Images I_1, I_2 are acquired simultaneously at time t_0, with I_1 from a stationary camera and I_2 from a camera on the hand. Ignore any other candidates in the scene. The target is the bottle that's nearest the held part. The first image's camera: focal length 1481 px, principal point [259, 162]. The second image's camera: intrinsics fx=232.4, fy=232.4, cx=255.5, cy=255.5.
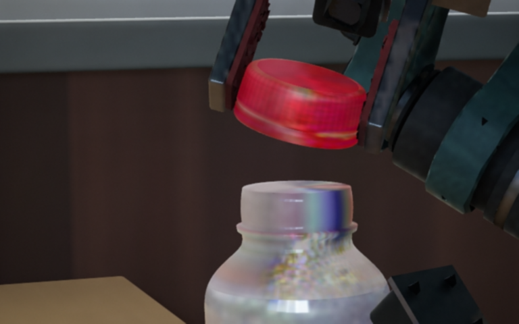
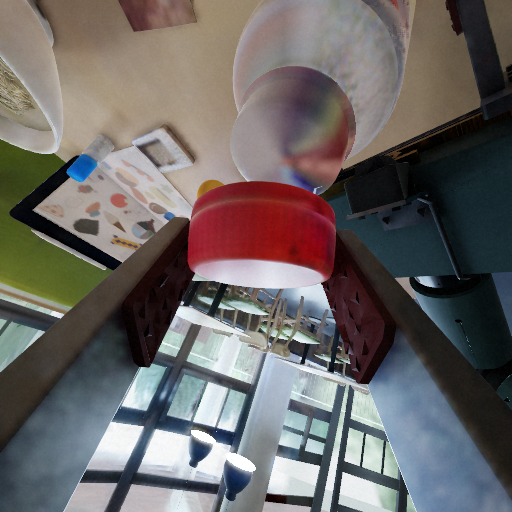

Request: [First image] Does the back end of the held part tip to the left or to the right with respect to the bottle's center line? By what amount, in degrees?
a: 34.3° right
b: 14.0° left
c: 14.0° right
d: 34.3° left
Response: c
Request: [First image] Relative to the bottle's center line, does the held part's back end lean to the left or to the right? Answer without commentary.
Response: Right
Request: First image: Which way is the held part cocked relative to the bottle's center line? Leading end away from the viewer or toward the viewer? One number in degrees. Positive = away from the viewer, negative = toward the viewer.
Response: 10.7
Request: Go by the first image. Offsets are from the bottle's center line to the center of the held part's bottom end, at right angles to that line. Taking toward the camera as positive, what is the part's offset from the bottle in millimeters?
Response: 5.0 mm
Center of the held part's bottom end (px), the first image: [295, 126]
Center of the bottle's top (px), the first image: [296, 187]
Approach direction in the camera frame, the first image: [0.01, 0.99, 0.11]
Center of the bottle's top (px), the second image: [282, 161]
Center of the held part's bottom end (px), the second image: [262, 221]
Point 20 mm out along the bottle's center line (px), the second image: [262, 209]
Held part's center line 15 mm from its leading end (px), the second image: [259, 269]
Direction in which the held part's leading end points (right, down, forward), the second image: [0.07, -0.95, 0.29]
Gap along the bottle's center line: 20.3 mm
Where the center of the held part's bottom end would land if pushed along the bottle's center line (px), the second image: [282, 173]
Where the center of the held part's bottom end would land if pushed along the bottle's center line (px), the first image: [296, 189]
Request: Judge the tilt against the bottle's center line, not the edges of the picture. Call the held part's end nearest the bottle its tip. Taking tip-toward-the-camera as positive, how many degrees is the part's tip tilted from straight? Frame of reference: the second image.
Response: 5.9 degrees
